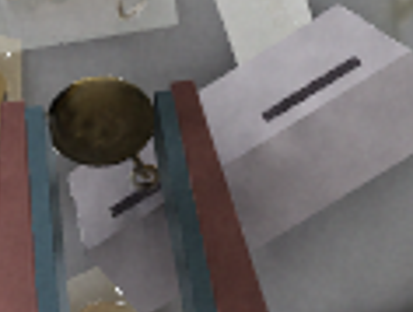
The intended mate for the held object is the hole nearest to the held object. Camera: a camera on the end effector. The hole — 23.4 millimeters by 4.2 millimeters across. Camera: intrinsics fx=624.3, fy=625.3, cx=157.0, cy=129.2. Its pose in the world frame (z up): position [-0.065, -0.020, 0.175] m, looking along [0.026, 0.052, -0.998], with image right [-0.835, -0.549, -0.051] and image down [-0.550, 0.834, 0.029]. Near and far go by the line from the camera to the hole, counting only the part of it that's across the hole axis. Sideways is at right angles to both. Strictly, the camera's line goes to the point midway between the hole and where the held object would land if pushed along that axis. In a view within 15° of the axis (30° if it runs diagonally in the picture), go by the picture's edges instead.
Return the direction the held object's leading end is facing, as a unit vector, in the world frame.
[-0.72, 0.31, -0.62]
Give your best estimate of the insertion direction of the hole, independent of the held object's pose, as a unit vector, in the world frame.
[-0.76, 0.35, -0.54]
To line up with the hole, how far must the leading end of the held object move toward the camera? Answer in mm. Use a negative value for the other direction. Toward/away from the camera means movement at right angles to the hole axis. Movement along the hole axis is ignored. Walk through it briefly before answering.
Leading end at [152, 187], hole at [155, 185]
Gap along the axis ≈ 0.2 mm
Pushed straight in, it lands at [153, 187]
Its miss has a component of 0.2 px toward the camera
Scale that way ≈ 2.84 px/mm
Offset = 0.2 / 2.84 = 0.1 mm
So: -0.1
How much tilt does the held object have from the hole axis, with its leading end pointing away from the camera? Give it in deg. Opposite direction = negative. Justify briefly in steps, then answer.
Leading end at [152, 187]
30 mm back along its center line: [75, 90]
If it were straight, that would be at [75, 82]
The difference has a component of 6.2 px toward the camera
At about 2.34 px/mm, that's 6.2 / 2.34 = 2.6 mm
Its tail end leans asin(2.6 / 30) = 5° that way, so its leading end points away from the camera
So: 5
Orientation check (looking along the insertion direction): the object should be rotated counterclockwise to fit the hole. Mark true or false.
True
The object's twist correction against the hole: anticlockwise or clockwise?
The twist correction is anticlockwise.
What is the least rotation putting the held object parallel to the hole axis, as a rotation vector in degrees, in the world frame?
[3, 5, -1]
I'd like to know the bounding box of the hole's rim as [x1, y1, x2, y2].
[109, 153, 202, 218]
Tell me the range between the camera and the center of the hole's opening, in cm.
13.3 cm
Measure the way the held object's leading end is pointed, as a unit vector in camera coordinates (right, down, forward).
[0.46, 0.64, 0.61]
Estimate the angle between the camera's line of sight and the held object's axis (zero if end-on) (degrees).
48
